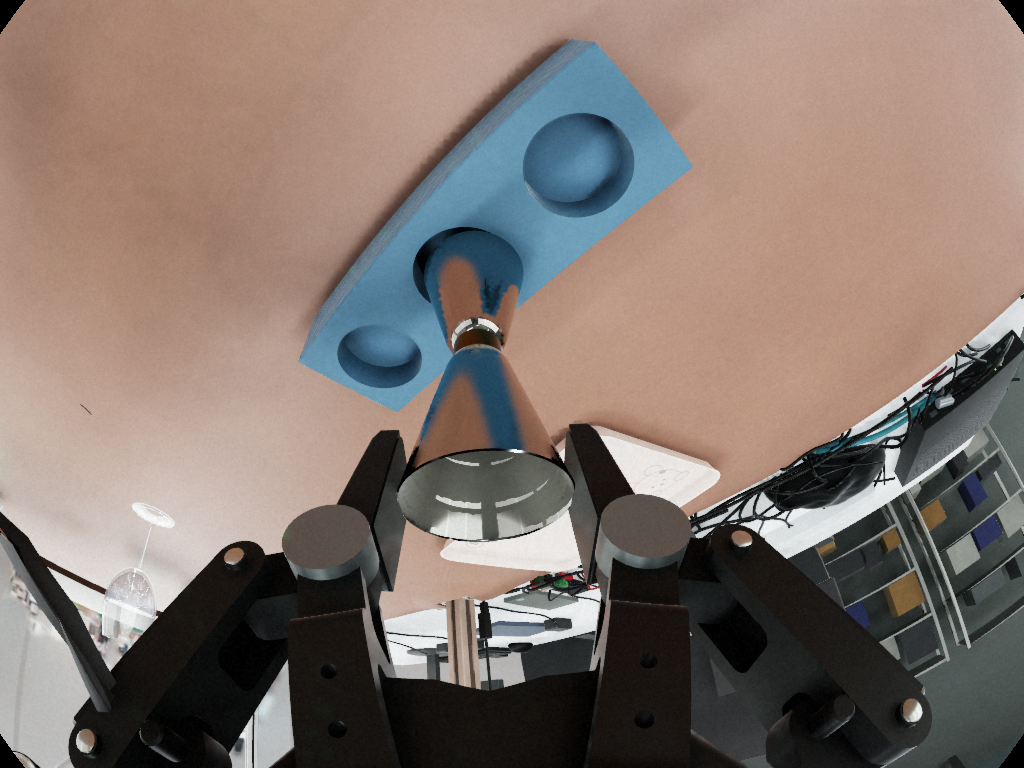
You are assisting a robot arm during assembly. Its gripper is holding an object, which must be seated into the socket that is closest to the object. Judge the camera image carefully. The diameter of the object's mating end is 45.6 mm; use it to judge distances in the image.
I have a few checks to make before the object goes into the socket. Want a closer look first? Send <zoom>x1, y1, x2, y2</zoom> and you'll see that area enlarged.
<zoom>230, 150, 690, 610</zoom>
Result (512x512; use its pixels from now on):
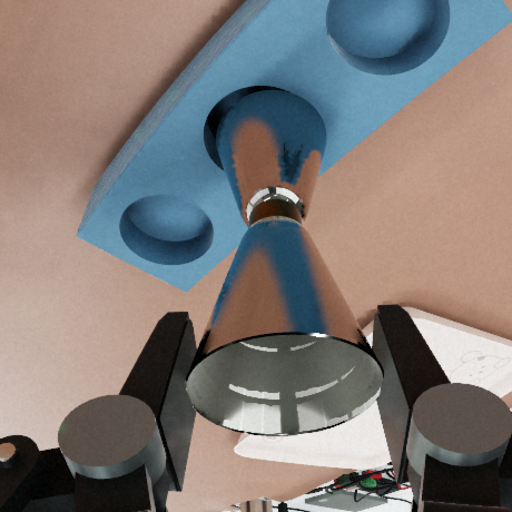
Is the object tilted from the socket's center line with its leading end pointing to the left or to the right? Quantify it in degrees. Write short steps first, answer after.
Leading end at (271,140)
50 mm back along its center line: (274,214)
If it were straight, that would be at (275,221)
The difference has a component of 0.8 px to the left
At about 3.03 px/mm, that's 0.8 / 3.03 = 0.3 mm
Its tail end leans asin(0.3 / 50) = 0° that way
So: 0°
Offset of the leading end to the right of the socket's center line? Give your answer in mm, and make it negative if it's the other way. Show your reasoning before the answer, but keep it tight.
Leading end at (271,140), socket at (260,136)
Gap along the axis ≈ 3.6 mm
Pushed straight in, it lands at (271,135)
Its miss has a component of 10.9 px to the right
Scale that way ≈ 2.39 px/mm
Offset = 10.9 / 2.39 = 4.6 mm
So: 4.6
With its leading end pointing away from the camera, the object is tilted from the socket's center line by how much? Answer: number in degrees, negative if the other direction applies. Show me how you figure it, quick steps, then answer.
If it were straight, the object would be seen about 32° from end-on
It's seen about 29° from end-on
Its tail end leans 32 - 29 = 3° nearer to the camera, so its leading end points further from the camera
So: 3
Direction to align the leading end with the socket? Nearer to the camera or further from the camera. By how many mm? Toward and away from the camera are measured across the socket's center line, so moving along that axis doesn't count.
further, 0.2 mm
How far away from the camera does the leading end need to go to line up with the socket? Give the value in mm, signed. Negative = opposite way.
0.2
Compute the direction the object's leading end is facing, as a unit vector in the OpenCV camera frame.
[-0.09, -0.69, 0.72]
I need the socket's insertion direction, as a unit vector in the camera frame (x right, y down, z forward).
[-0.10, -0.73, 0.68]
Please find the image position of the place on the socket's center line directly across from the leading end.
(260,141)
